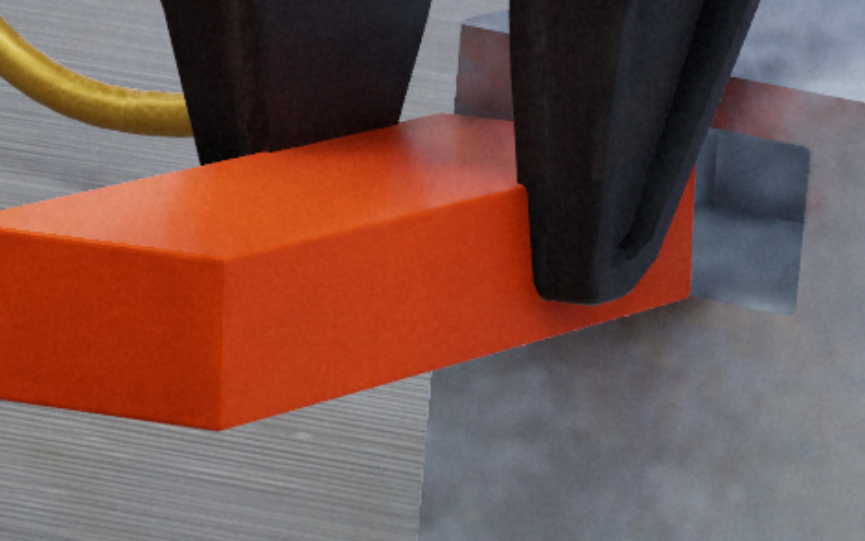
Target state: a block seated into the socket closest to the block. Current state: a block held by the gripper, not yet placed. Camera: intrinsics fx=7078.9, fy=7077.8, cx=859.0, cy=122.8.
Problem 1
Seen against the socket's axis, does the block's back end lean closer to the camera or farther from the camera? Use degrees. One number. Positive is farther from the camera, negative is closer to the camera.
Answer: -1
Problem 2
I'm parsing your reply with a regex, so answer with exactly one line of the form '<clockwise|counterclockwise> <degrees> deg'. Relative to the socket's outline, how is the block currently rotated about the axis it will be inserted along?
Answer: counterclockwise 4 deg
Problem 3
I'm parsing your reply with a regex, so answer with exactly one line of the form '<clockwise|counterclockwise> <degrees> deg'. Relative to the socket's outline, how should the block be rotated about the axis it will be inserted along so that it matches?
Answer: clockwise 4 deg
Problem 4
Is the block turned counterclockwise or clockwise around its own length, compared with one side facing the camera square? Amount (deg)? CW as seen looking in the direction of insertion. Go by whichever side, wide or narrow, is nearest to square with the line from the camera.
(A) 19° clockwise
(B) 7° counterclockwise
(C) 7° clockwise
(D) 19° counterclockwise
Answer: A
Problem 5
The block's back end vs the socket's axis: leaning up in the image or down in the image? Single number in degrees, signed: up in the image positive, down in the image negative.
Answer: 1
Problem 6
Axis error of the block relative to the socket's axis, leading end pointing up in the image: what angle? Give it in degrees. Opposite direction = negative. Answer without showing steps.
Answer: -1
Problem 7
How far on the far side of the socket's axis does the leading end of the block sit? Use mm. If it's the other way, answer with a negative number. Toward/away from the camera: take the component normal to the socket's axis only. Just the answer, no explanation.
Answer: 9.0
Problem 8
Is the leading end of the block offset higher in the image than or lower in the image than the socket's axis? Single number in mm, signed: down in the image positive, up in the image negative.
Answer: -2.3
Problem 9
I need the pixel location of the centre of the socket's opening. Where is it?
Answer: (665,204)
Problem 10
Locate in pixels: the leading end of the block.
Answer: (564,204)
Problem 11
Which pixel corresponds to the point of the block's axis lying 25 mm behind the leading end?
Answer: (418,241)
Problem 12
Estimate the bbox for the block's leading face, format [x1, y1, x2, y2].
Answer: [433, 111, 699, 299]
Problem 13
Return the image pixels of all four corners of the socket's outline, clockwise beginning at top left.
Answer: (537,93), (811,147), (795,317), (522,259)
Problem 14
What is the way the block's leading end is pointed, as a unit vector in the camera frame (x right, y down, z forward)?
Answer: [0.45, -0.11, 0.88]
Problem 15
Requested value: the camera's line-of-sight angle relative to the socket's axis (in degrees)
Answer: 30
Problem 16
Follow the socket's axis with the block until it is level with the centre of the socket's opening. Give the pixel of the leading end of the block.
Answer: (571,202)
